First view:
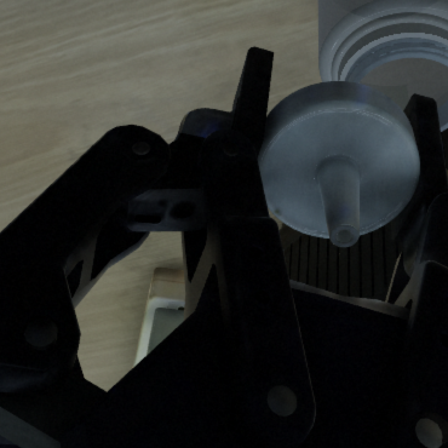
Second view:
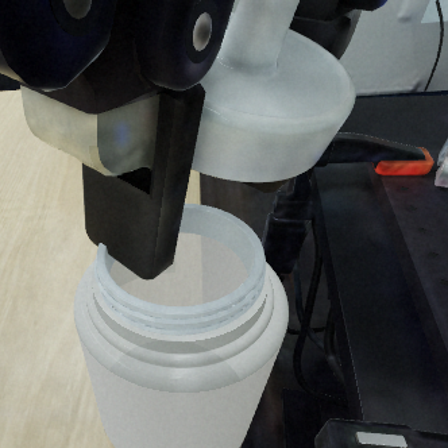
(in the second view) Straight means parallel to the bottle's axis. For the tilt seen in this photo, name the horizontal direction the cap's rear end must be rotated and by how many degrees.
Left, 15°

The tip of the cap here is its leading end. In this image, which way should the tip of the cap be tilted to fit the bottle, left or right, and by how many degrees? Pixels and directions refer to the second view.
Right, 15 degrees

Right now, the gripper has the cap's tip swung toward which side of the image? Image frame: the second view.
Left

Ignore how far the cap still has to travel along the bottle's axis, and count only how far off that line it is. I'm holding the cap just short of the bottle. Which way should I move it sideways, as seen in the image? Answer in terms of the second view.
Left.

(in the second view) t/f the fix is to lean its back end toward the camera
false

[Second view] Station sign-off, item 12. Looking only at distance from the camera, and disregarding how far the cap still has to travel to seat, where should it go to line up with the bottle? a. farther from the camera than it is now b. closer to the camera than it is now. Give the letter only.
b

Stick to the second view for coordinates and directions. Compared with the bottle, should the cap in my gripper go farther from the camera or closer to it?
It should go closer to the camera.

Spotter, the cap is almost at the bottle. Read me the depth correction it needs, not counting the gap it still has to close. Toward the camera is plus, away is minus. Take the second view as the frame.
+19.2 mm
